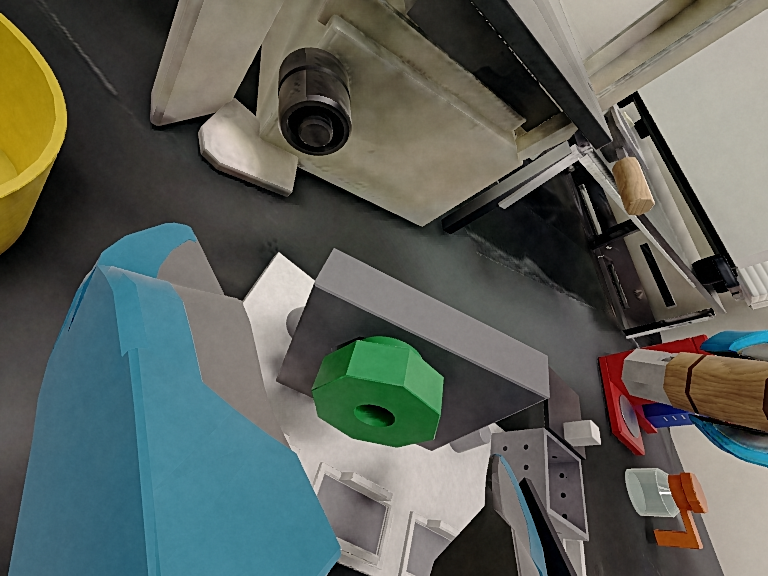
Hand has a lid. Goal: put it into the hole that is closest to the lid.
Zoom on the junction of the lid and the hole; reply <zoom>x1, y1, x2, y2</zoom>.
<zoom>280, 250, 520, 490</zoom>
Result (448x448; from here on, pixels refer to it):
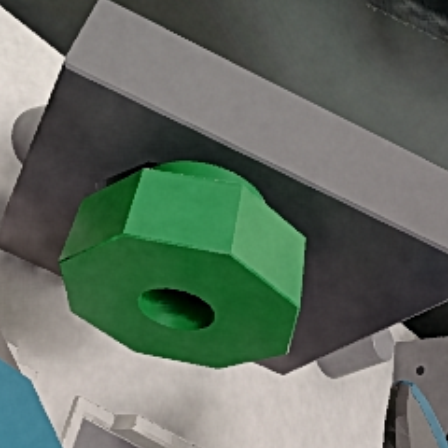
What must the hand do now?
Swing the lid's tail end 4 degrees left and 5 degrees away from the camera, pivoting on its leading end. Move the lid 18 mm away from the camera. Then push it straight in.
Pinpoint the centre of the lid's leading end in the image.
(199, 205)
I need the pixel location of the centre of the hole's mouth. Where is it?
(193, 229)
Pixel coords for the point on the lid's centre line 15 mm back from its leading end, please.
(185, 270)
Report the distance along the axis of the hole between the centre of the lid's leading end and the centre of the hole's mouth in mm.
4 mm
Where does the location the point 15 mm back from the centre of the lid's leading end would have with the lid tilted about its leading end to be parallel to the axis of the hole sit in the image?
(178, 272)
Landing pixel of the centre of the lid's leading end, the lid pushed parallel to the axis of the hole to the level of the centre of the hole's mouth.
(205, 188)
